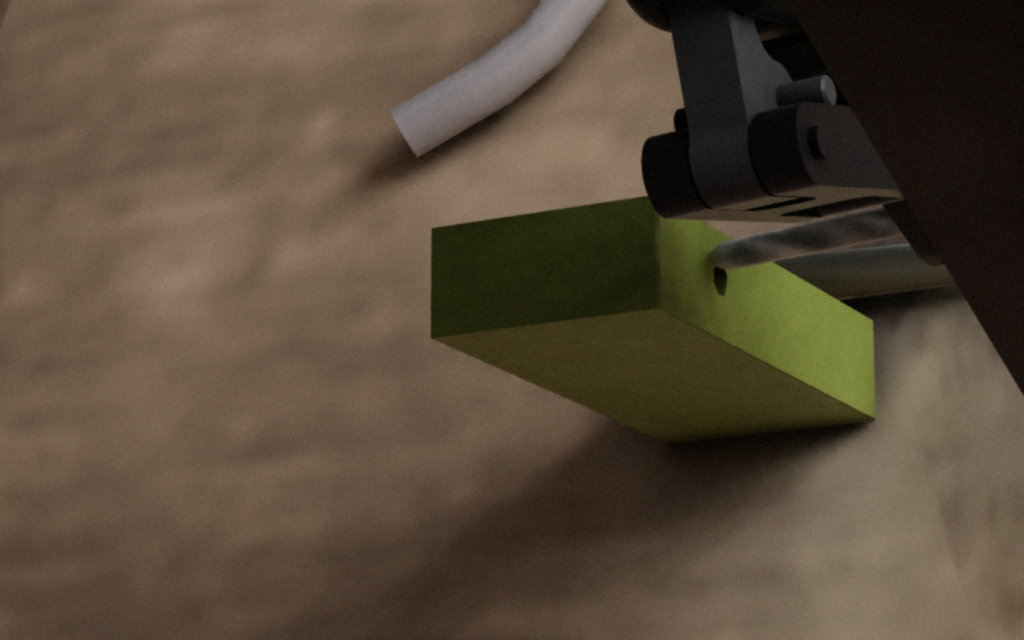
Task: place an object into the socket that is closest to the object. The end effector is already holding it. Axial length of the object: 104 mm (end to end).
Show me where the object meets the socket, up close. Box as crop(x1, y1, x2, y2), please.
crop(630, 130, 870, 370)
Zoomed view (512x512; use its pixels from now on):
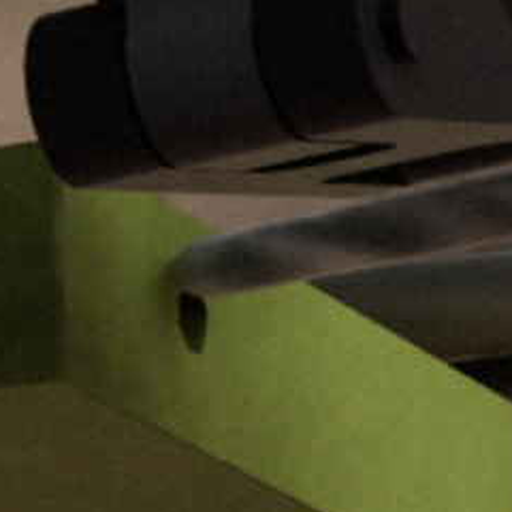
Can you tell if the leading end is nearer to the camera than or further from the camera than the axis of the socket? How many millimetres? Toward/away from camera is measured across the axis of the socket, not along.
4.8 mm nearer
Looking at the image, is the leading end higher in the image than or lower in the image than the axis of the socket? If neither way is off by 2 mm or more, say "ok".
Higher
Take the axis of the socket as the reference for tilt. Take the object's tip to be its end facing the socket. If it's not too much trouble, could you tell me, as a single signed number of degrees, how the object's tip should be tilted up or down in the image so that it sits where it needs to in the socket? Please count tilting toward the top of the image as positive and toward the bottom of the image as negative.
+3°
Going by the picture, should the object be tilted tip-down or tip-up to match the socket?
tip-up
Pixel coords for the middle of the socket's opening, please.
(193, 318)
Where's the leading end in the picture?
(168, 275)
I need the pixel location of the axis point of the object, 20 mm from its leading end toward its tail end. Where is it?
(392, 229)
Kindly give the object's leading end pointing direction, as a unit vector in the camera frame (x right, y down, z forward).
[-0.88, 0.18, 0.45]
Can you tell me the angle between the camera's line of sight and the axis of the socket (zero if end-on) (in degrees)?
66
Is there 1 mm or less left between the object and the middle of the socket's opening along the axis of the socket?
Yes
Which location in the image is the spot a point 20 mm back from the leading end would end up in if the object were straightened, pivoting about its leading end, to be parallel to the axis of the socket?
(393, 244)
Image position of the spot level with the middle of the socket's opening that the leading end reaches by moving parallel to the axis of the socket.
(164, 276)
